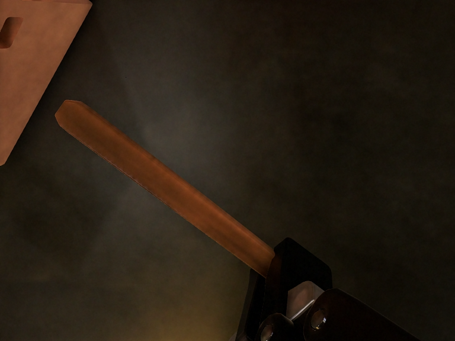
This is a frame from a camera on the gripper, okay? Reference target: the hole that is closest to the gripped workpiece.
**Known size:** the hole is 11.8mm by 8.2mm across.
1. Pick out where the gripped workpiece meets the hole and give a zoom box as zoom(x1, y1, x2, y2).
zoom(0, 0, 200, 200)
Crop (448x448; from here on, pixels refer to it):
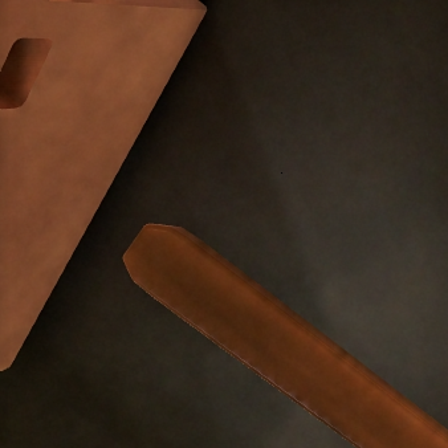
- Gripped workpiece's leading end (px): (139, 240)
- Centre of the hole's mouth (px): (19, 74)
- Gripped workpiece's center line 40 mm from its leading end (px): (358, 405)
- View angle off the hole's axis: 63 degrees
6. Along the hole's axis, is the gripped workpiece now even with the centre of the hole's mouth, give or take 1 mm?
No
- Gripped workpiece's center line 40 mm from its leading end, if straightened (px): (357, 406)
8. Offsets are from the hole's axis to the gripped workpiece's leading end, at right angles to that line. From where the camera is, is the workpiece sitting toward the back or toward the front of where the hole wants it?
back
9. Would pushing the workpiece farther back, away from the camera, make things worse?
Yes
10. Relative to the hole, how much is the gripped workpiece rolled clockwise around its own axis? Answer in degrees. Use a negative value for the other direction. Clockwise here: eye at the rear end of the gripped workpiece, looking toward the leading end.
15
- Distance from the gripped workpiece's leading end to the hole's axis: 10 mm
